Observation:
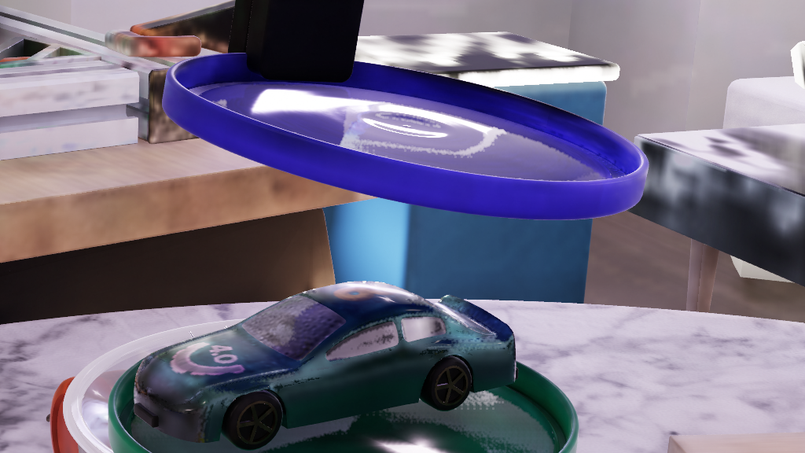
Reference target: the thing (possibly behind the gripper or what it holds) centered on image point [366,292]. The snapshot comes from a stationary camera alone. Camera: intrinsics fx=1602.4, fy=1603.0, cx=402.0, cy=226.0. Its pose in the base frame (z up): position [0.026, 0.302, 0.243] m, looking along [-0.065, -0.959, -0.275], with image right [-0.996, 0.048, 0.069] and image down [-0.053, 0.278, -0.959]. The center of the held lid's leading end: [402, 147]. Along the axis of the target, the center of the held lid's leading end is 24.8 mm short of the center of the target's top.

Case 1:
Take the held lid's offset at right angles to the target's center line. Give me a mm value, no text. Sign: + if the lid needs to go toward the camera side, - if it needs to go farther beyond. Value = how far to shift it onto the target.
9
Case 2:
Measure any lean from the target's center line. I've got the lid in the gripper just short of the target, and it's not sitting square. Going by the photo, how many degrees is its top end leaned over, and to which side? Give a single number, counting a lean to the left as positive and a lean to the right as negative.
-7°
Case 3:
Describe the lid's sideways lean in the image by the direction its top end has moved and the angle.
Right, 7°
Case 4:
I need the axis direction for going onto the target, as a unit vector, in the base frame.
[0.00, 0.00, -1.00]
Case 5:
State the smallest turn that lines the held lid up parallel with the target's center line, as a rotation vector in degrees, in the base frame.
[-1, 7, 0]
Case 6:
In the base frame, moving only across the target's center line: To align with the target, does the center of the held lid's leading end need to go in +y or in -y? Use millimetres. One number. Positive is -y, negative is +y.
-9
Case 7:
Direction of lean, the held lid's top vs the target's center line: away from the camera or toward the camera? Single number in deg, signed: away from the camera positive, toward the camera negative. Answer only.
+1
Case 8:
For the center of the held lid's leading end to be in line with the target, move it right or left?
left
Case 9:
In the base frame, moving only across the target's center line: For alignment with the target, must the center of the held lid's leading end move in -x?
no
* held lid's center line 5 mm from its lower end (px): [407, 121]
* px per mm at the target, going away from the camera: 1.8
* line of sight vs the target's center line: 72°
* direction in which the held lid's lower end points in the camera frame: [-0.19, 0.95, 0.26]
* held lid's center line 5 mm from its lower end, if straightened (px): [404, 120]
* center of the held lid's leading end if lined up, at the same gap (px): [375, 157]
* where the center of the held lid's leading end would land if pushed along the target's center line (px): [393, 278]
